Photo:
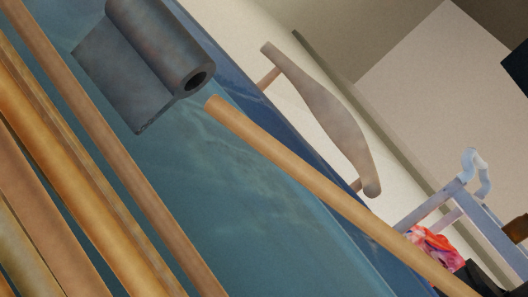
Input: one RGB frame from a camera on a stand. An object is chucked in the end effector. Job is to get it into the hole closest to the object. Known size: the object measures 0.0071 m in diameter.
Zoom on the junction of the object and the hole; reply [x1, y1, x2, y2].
[180, 40, 320, 180]
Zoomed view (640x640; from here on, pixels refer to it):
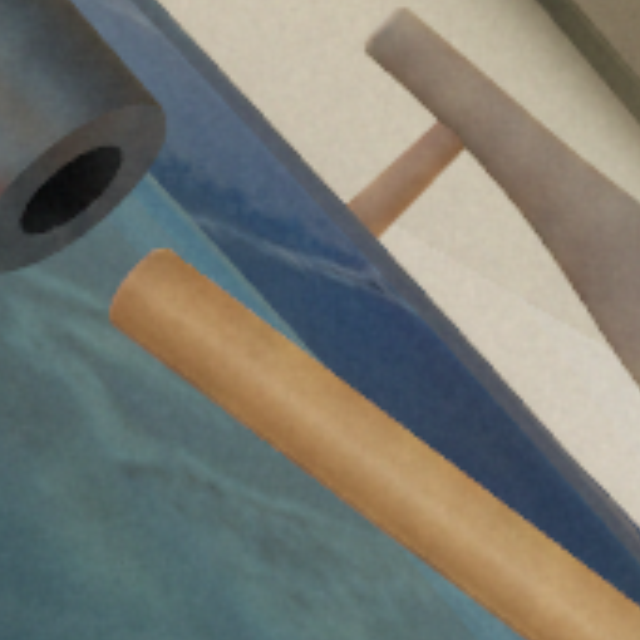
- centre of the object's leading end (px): [136, 283]
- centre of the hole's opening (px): [71, 190]
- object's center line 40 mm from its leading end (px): [563, 608]
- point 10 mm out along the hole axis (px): [155, 290]
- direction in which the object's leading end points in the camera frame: [-0.79, -0.60, 0.11]
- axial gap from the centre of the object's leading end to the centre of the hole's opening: 7.6 mm
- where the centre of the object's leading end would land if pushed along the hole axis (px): [73, 209]
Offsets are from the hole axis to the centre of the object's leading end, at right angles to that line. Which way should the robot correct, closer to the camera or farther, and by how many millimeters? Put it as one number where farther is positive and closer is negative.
-3.2 mm
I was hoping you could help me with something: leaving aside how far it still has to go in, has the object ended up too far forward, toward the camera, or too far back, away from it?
back
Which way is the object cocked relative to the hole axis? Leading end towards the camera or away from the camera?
towards
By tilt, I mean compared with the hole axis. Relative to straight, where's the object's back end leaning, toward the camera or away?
It's leaning away from the camera.
